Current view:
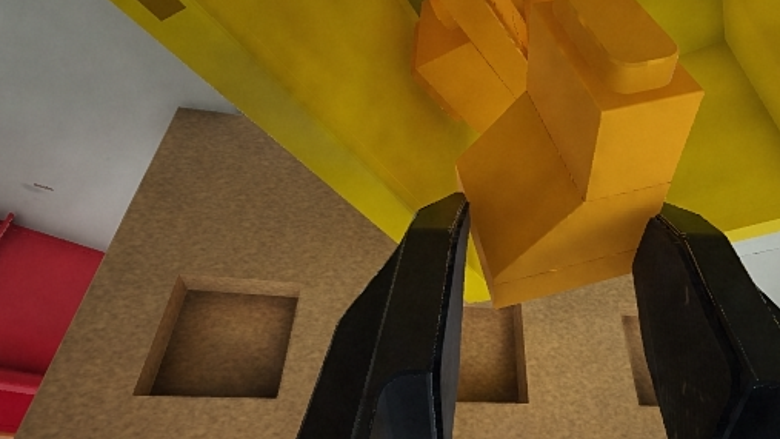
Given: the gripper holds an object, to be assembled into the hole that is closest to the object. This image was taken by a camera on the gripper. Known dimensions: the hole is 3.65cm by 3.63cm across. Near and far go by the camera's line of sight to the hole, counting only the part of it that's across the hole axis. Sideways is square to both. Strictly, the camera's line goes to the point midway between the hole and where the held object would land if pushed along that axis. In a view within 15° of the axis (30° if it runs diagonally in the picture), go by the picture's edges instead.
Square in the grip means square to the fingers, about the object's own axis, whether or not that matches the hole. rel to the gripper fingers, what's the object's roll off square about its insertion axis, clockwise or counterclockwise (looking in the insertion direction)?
counterclockwise

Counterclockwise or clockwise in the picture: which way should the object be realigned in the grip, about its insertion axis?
clockwise

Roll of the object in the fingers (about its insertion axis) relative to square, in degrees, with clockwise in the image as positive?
-17°

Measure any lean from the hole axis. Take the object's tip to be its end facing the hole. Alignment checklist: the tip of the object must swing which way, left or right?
left

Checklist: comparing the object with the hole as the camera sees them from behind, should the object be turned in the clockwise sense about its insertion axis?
Yes

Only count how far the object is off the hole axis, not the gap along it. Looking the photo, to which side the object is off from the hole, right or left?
Right
